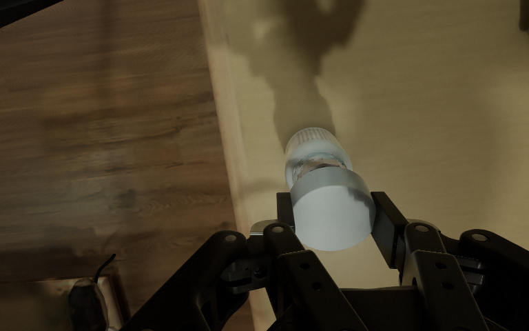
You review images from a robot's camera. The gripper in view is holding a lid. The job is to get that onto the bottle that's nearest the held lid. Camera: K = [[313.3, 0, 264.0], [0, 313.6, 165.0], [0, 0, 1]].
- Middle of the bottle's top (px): (325, 191)
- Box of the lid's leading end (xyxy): [287, 166, 369, 230]
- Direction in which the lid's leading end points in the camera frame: [0.04, -0.53, 0.85]
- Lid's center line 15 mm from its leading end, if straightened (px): (332, 212)
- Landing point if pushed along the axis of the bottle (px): (322, 181)
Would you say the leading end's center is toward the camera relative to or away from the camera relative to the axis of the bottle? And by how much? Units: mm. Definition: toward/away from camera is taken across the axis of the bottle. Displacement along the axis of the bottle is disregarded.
Toward, 6.9 mm
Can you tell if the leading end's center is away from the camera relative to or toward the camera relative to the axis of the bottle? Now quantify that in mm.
Toward, 6.9 mm
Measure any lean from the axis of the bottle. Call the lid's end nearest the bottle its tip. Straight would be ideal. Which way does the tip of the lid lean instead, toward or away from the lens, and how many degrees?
Toward the lens, 15°
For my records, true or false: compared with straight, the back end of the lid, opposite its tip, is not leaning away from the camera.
False
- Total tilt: 15°
